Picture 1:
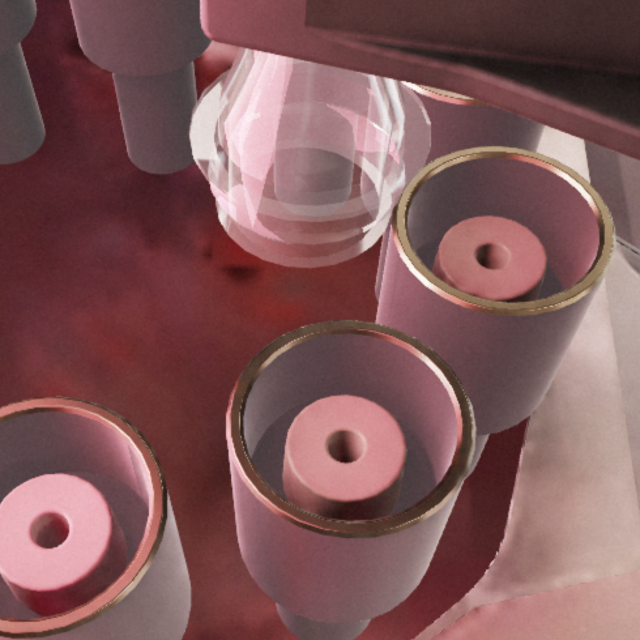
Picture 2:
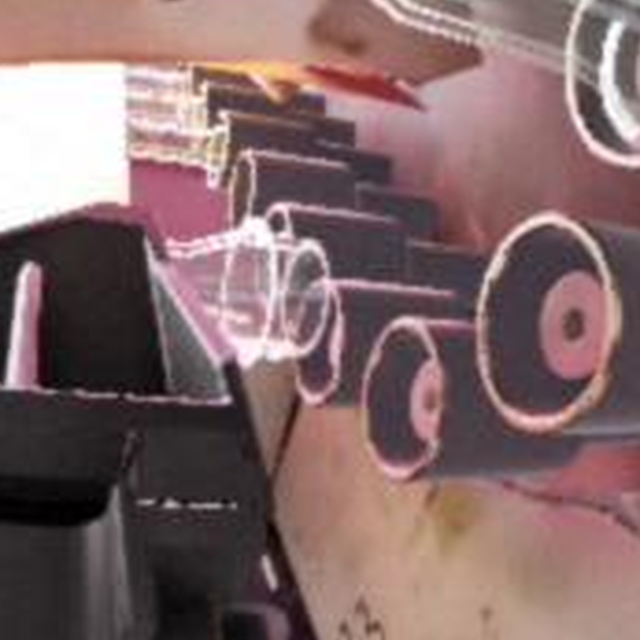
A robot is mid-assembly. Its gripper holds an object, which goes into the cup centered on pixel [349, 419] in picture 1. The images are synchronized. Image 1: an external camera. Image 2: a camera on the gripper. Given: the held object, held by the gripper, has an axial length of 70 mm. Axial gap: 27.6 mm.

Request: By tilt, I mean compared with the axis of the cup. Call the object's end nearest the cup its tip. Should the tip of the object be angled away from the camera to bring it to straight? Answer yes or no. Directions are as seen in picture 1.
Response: yes
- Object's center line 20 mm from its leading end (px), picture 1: (313, 86)
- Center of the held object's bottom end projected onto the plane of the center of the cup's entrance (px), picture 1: (299, 312)
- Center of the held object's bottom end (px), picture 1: (303, 200)
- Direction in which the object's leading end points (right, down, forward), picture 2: [0.96, 0.10, 0.26]
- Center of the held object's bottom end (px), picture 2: (303, 298)
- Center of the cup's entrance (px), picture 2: (398, 400)
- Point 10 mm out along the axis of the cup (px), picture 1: (354, 387)
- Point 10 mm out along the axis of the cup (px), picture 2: (360, 399)
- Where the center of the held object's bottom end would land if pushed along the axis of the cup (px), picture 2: (415, 309)
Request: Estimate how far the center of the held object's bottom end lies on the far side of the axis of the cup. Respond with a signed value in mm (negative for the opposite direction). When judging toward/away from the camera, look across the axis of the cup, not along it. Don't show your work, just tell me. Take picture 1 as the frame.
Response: 19.9
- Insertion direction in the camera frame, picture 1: [0.06, 0.50, 0.86]
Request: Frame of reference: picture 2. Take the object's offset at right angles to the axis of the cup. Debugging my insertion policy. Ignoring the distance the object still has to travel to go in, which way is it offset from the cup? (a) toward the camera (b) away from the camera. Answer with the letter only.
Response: a
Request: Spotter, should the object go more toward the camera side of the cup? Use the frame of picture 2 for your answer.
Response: No
